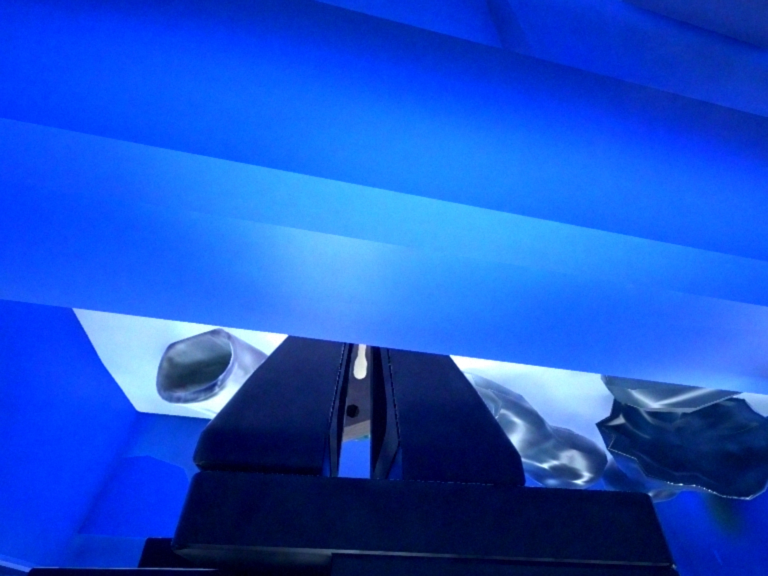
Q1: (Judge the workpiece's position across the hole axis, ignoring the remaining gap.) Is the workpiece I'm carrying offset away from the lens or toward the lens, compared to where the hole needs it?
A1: It's offset away from the lens.

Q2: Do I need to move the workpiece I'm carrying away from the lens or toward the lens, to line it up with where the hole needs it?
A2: I need to move it toward the lens.

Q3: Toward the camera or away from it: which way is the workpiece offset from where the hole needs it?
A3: Away

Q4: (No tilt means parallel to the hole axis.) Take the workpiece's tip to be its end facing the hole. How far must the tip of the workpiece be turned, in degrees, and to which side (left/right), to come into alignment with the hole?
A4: 7 degrees, left

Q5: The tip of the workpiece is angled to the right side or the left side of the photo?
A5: It is angled to the right side.
